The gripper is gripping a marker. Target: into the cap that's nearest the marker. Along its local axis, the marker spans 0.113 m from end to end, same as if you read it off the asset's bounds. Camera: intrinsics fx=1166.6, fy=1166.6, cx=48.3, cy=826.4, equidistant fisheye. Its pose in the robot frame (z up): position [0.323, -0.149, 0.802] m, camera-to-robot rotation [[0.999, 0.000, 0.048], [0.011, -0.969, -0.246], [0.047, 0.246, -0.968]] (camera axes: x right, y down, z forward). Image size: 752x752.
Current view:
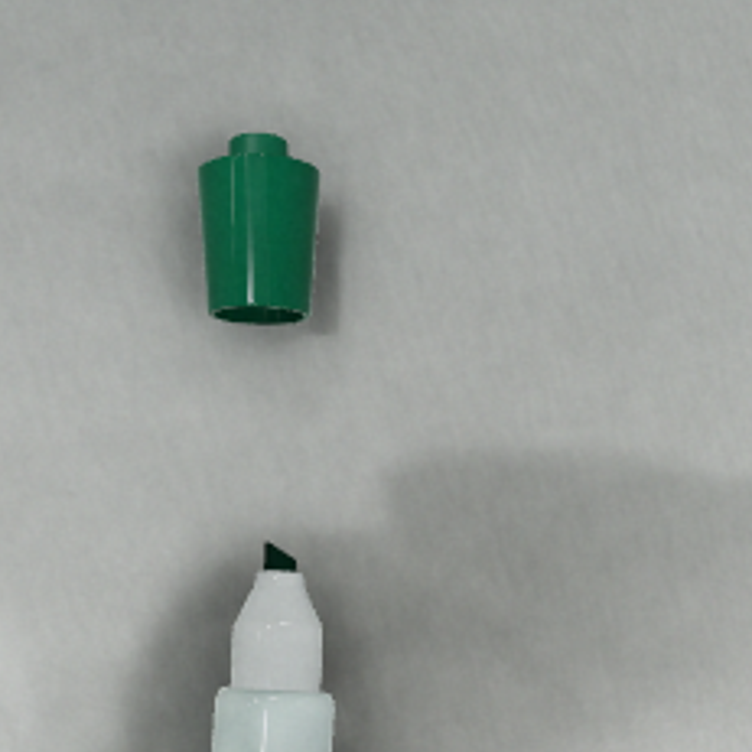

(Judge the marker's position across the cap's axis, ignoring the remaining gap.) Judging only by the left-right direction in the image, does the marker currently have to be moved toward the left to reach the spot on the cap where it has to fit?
Yes
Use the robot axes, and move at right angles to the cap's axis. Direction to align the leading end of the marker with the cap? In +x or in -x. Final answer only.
-x
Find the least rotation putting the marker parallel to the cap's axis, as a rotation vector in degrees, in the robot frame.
[7, 0, 2]
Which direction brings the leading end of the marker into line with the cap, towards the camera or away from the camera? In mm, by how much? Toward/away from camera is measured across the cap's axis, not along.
Can't tell exactly from this view: somewhere between 5.0 mm towards and 6.0 mm away. I'd look again from closer, or from another side.
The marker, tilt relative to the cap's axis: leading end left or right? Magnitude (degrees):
0°
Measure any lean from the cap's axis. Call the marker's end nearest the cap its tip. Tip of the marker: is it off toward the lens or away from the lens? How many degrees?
Away from the lens, 7°
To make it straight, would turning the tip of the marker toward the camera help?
Yes
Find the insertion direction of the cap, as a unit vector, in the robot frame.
[0.00, 1.00, 0.00]
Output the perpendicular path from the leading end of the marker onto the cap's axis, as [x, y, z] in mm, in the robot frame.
[-1.8, 0.0, -4.4]
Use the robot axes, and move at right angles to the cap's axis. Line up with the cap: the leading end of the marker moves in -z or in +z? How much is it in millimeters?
4.4 mm -z
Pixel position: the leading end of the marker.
[274, 541]
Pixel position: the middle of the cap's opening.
[259, 315]
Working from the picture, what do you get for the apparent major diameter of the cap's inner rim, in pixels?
90
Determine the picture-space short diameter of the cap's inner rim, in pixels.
17
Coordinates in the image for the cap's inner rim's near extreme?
[258, 307]
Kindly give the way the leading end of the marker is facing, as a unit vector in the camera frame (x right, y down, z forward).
[0.04, -0.99, -0.13]
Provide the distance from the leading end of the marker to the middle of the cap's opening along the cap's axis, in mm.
34.1
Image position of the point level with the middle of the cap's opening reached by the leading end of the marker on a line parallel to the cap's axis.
[278, 311]
